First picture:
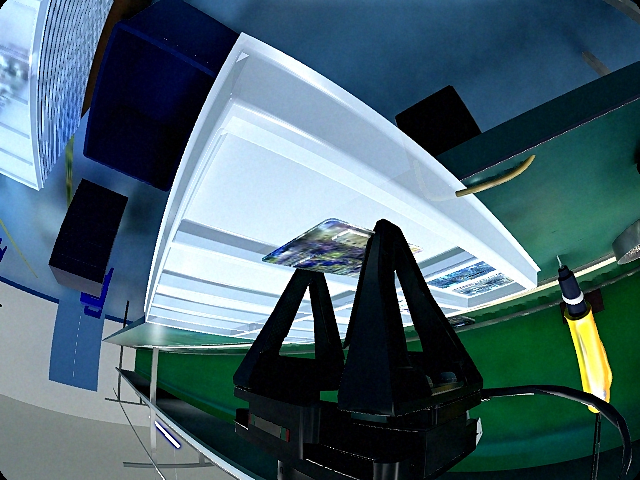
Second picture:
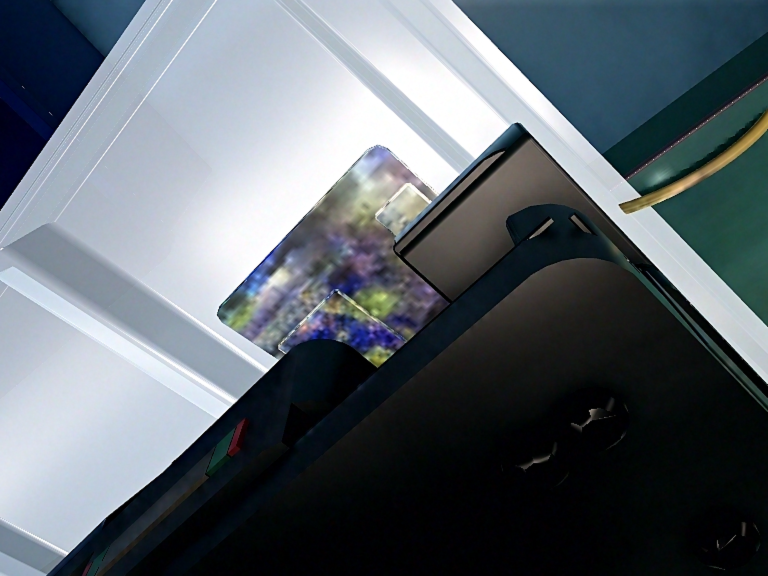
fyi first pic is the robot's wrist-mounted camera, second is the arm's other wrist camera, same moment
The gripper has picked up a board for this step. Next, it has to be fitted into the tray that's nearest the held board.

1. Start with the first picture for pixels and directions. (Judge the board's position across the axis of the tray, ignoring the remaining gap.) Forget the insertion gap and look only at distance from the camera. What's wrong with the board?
Too close to the camera.
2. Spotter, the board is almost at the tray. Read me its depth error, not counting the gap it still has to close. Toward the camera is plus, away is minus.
+7.8 mm
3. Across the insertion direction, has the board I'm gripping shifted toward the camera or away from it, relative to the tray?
It has shifted toward the camera.
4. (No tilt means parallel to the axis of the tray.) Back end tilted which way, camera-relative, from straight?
Away from the camera.
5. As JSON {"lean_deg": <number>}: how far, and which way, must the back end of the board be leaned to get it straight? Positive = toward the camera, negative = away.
{"lean_deg": 5}
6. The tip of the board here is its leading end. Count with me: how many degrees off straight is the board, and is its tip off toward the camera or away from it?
5 degrees, toward the camera.
